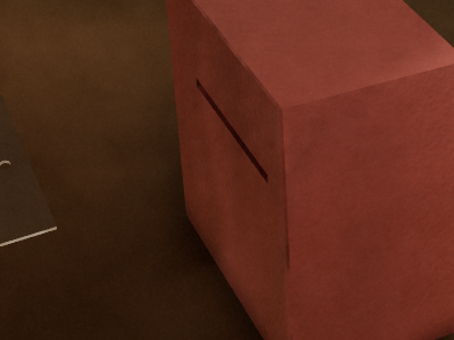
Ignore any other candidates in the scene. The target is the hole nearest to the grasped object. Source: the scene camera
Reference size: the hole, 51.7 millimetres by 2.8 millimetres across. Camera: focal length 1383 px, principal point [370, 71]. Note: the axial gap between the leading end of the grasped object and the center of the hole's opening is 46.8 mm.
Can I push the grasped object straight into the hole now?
No. Twist the grasped object 17° anticlockwise, as seen from its rear end. Move the grasped object 6 mm toward the bottom of the picture and 40 mm toward the viewer. Then push it straight in.
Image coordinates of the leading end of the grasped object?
[28, 159]
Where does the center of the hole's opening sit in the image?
[230, 128]
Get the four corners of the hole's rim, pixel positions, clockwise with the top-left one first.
[196, 77], [267, 175], [268, 184], [196, 86]
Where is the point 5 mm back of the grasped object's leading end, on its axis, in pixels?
[10, 164]
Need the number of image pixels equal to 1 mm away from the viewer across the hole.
1.0
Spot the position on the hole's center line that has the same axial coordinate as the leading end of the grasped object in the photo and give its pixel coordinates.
[54, 174]
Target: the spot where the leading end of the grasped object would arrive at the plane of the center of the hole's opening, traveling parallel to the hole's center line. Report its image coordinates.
[188, 117]
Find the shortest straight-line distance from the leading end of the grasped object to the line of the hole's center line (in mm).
41 mm
